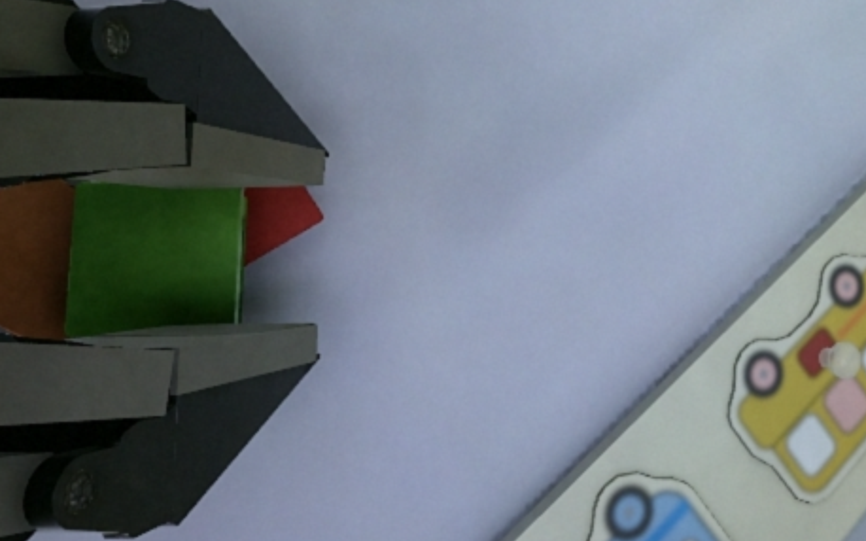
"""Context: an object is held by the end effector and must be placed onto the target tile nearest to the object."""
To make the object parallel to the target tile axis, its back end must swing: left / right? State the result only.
right

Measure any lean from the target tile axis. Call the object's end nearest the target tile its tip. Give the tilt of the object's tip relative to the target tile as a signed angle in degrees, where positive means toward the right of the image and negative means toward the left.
+14°
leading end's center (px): (160, 257)

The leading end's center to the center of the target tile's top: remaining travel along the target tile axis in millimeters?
Unclear when looking along the axis: about 4 to 25 mm. A side view would help.

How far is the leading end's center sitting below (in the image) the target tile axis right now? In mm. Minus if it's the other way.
-1.0

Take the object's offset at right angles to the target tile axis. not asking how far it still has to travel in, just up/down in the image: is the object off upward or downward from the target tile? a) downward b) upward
b
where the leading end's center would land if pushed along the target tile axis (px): (162, 258)
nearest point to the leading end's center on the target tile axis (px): (165, 263)
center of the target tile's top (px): (167, 263)
